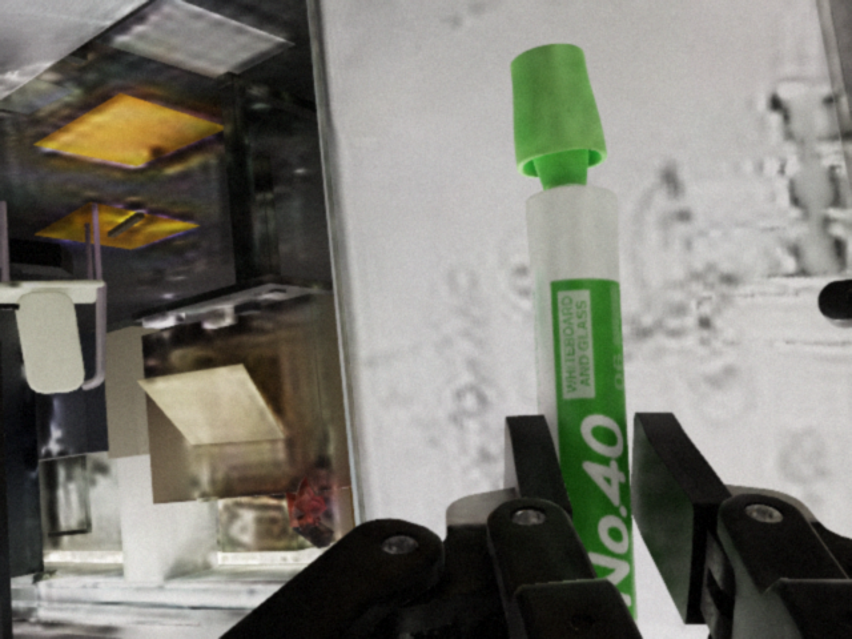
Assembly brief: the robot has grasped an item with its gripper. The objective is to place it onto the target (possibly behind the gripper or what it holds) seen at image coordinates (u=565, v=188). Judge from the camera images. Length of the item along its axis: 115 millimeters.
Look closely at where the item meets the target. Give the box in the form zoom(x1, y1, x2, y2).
zoom(450, 110, 700, 360)
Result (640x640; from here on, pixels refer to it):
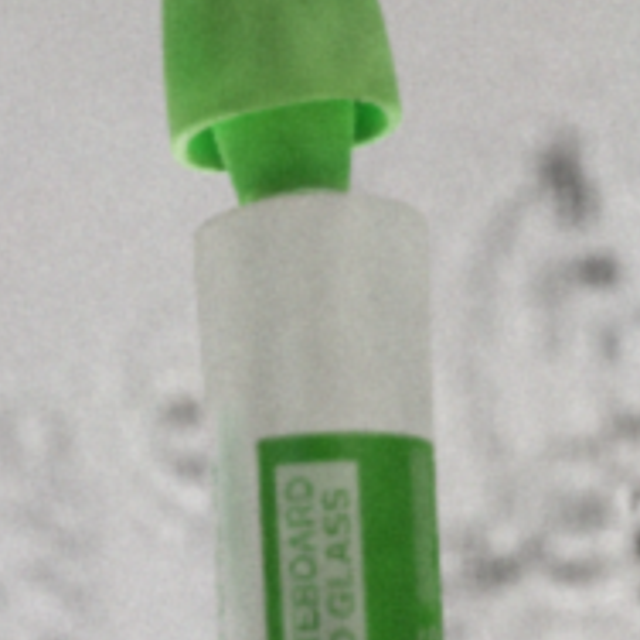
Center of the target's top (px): (295, 201)
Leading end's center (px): (308, 225)
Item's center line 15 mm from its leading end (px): (318, 412)
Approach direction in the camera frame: [-0.11, -0.98, 0.14]
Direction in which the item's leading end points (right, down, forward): [-0.02, -0.99, 0.15]
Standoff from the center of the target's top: 2.8 mm
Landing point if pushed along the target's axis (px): (303, 191)
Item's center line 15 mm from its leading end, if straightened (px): (334, 411)

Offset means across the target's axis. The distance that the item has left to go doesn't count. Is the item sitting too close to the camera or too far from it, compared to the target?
Too close

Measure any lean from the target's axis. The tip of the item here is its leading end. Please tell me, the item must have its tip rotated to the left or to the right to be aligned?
To the left.

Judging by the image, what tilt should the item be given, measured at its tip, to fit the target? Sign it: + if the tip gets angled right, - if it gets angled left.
-4.8°
